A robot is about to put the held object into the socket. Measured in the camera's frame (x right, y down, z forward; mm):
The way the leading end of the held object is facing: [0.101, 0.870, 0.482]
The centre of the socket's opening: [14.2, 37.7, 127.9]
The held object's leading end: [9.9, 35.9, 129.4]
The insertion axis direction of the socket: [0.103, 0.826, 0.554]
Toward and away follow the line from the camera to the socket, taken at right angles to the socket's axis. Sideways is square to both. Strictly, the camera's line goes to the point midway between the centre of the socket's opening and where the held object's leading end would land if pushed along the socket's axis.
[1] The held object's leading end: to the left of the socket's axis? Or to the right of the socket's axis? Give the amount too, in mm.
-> 4 mm left
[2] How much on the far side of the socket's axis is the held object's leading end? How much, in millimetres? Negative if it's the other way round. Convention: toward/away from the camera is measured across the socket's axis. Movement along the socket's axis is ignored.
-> 2
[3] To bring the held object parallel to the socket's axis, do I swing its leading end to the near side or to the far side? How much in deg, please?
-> 4.9° to the far side
